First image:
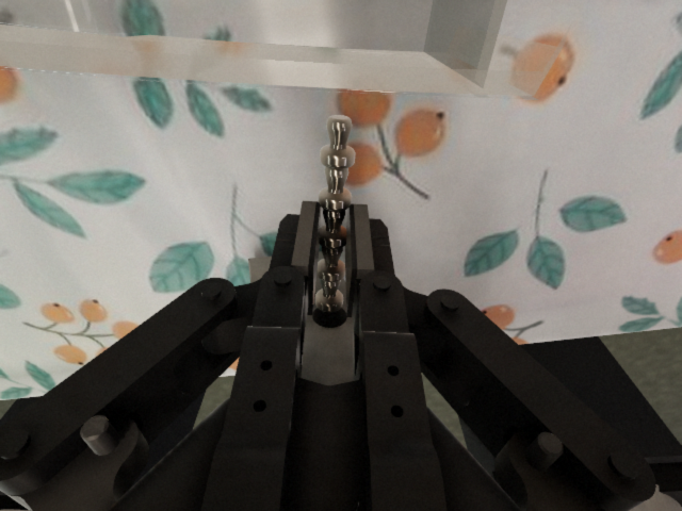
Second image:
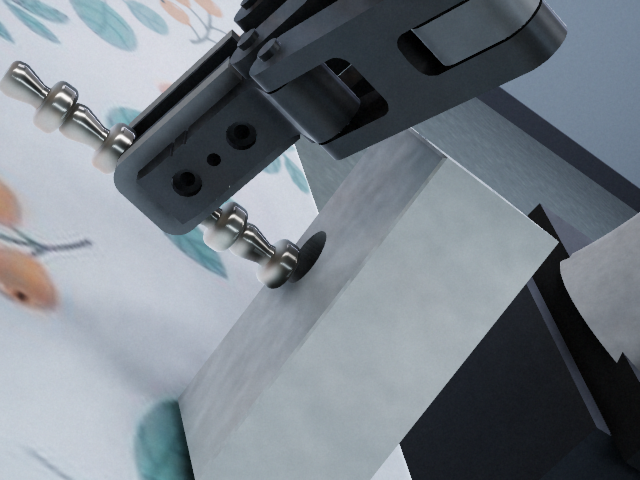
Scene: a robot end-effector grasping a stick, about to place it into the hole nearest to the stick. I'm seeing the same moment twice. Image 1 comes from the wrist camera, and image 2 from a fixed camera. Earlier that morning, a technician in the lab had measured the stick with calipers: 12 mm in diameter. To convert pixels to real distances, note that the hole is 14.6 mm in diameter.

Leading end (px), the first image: (328, 304)
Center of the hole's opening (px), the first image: (329, 315)
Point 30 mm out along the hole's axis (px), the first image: (332, 256)
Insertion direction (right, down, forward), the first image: [-0.05, 0.84, 0.54]
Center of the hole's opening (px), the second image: (306, 256)
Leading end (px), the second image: (287, 270)
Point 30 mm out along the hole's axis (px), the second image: (204, 186)
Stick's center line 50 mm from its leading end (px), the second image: (114, 148)
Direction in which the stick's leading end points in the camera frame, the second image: [0.77, 0.55, 0.32]
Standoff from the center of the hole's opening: 1.4 mm
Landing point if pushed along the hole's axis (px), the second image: (292, 273)
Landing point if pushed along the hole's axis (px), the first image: (328, 307)

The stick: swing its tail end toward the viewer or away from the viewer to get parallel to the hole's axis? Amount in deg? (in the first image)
Away, 0.4 deg

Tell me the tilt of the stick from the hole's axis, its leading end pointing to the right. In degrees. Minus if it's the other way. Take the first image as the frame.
-0.7

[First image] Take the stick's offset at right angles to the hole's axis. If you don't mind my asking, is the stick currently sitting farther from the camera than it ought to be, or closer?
farther

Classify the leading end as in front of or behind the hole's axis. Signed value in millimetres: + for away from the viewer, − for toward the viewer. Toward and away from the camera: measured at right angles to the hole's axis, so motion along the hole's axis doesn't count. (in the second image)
1.6
